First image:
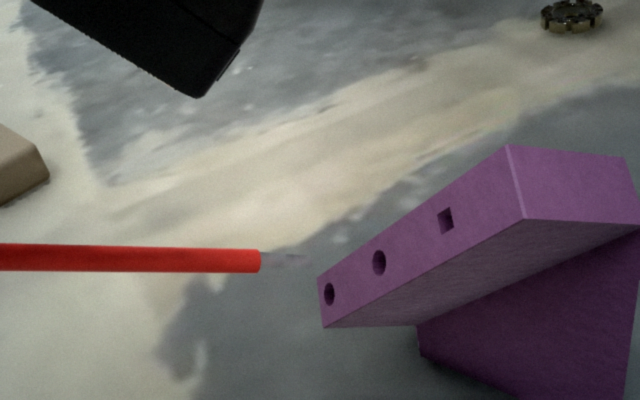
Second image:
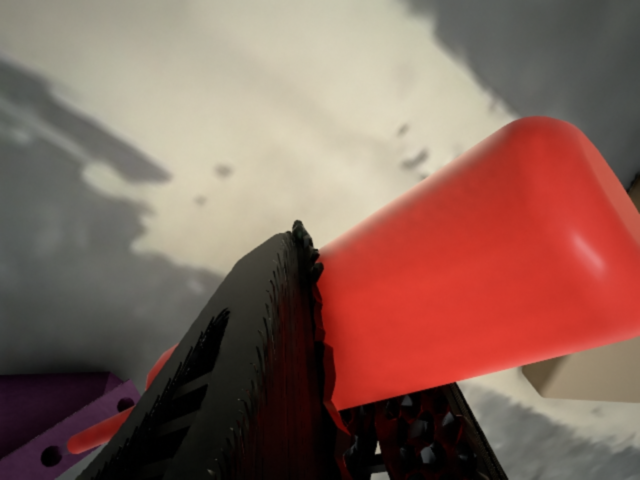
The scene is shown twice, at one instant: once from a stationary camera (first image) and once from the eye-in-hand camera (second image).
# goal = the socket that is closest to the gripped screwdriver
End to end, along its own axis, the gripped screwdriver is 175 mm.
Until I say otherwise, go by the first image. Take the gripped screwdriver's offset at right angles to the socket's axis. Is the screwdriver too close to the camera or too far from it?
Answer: Too close

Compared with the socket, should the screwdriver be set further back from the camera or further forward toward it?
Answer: Further back

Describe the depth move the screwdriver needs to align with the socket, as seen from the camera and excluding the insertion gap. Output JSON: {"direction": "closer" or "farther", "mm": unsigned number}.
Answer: {"direction": "farther", "mm": 1.7}
